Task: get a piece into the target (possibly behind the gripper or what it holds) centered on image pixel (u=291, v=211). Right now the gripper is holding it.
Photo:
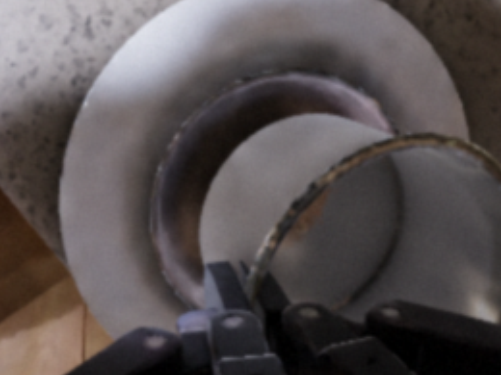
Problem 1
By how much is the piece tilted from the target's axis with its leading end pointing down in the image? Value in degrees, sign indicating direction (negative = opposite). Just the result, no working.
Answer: 0
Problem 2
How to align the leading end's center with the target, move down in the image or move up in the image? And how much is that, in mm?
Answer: 4 mm down
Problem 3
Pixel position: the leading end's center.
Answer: [306, 224]
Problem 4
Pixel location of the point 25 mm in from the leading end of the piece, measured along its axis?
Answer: [331, 244]
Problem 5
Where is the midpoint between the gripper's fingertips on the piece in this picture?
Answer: [231, 293]
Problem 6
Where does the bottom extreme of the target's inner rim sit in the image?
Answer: [279, 331]
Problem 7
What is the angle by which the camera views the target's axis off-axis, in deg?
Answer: 26
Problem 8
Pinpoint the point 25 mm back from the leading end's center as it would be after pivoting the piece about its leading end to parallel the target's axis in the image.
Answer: [330, 244]
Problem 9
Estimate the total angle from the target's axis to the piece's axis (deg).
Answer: 1
